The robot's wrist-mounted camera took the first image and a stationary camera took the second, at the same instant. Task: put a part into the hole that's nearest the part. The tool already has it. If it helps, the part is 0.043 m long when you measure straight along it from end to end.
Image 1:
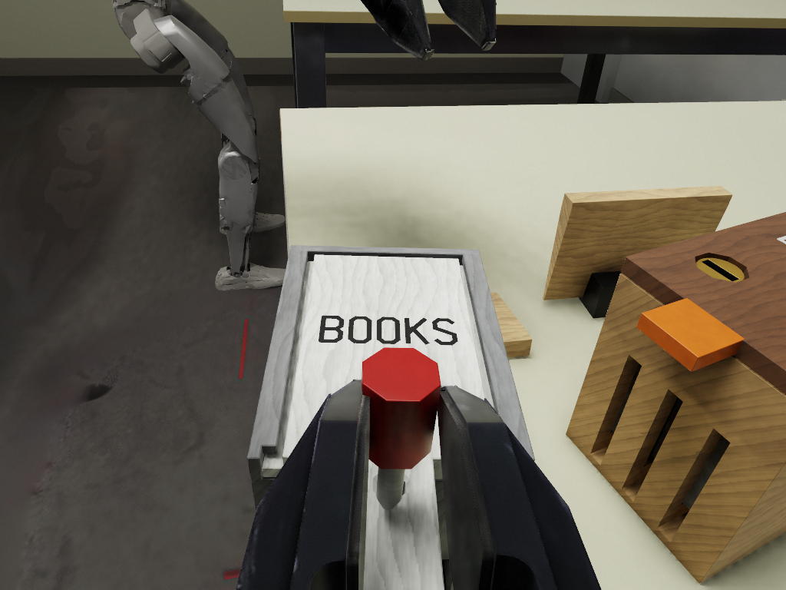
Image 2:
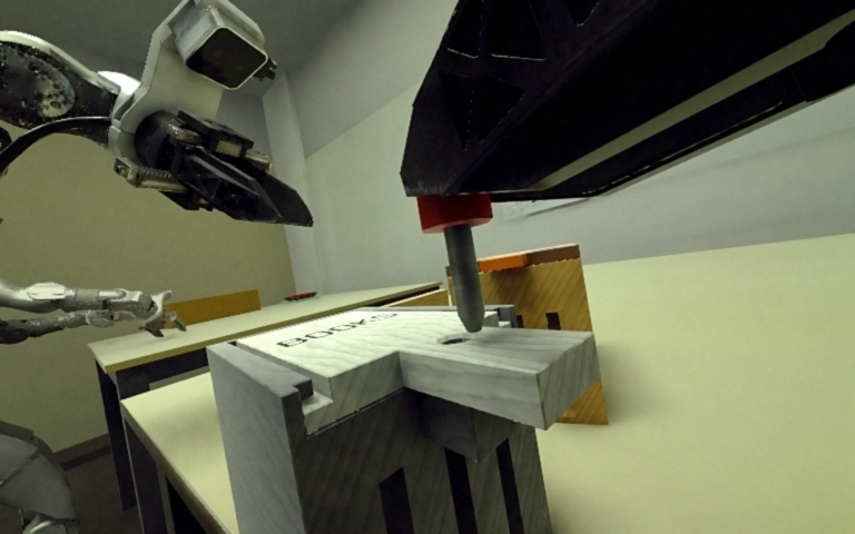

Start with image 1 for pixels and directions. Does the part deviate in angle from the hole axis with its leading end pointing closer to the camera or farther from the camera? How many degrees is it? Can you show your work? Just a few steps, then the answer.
If it were straight, the part would be seen about 33° from end-on
It's seen about 34° from end-on
Its tail end leans 34 - 33 = 1° farther from the camera, so its leading end points closer to the camera
Final answer: 1° closer

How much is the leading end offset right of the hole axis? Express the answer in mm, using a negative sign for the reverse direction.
-0.4

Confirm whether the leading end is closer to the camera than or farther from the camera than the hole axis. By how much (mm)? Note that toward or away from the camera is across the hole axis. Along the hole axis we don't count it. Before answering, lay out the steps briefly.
Image 1: leading end at [388, 505], hole at [391, 484]
Image 2: leading end at [474, 331], hole at [455, 338]
Let g be the gap along the axis, d the offset away from image 1's camera, and s the offset to the right in image 1
s ≈ -0.4 mm
In image 1 it looks -4.7 mm out along the axis: 0.58 g + 0.82 d = -4.7
In image 2 it looks 0.8 mm out along the axis: 0.97 g + 0.19 d + 0.16 s = 0.8
Solving: g = 2.3 mm, d = -7.4 mm
Final answer: 7.4 mm closer
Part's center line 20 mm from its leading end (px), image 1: [393, 449]
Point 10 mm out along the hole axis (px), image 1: [393, 459]
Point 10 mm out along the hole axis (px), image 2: [448, 296]
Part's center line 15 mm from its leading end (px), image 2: [462, 263]
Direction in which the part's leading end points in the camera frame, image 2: [0.17, 0.99, -0.02]
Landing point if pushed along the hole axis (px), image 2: [476, 342]
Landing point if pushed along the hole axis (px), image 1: [387, 510]
